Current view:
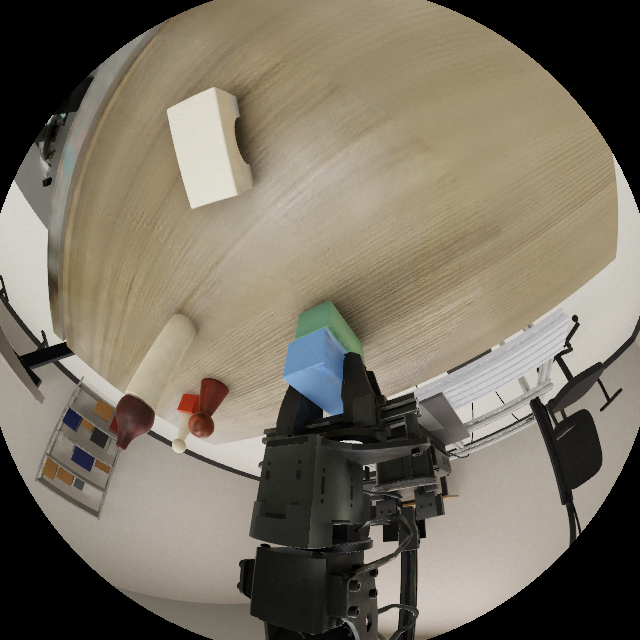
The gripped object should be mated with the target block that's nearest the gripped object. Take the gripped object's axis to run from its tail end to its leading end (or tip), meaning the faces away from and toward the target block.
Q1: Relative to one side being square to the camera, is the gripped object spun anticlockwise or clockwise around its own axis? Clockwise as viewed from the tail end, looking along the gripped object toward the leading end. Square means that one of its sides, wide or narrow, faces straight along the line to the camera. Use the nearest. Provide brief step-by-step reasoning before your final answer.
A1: Across its leading end, its midline runs from (314, 368) to (349, 354)
Square to the camera, that would run from (310, 361) to (352, 361)
So it's rolled about 32° anticlockwise
Answer: anticlockwise
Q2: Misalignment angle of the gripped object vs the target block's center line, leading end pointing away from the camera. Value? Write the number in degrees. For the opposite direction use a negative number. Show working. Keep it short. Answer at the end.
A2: If it were straight, the gripped object would be seen about 51° from end-on
It's seen about 51° from end-on
Its tail end leans 51 - 51 = 0°
Answer: 0
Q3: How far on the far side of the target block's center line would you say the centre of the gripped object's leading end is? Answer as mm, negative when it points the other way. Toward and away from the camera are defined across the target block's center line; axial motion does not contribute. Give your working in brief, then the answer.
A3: Leading end at (331, 361), target block at (332, 357)
Gap along the axis ≈ 10.9 mm
Pushed straight on, it lands at (331, 350)
Its miss has a component of 7.5 px nearer to the camera
Scale that way ≈ 0.9 px/mm
Offset = 7.5 / 0.9 = 8.3 mm
Answer: -8.3
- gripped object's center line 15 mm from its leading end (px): (331, 379)
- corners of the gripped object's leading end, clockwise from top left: (287, 342), (325, 325), (368, 377), (336, 388)
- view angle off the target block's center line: 50 degrees
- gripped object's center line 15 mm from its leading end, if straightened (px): (331, 379)
